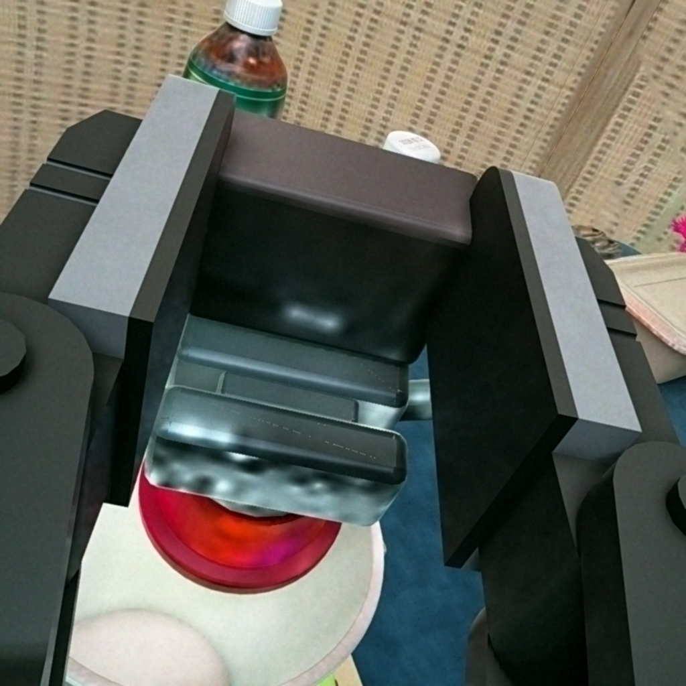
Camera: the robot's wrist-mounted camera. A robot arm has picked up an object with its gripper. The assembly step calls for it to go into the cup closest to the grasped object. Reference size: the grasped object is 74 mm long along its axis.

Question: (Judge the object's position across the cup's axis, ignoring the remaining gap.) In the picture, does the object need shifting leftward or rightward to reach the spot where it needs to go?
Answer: It needs shifting leftward.

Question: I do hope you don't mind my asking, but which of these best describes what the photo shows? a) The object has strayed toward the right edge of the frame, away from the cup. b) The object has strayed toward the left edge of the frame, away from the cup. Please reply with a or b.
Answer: a

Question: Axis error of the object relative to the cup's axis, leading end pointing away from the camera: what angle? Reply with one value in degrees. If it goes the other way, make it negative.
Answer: 12.2

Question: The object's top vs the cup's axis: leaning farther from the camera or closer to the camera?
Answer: Closer
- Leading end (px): [241, 498]
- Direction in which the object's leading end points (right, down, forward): [-0.26, 0.61, 0.75]
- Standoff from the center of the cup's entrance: 7 mm
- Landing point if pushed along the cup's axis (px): [233, 520]
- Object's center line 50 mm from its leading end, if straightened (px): [322, 283]
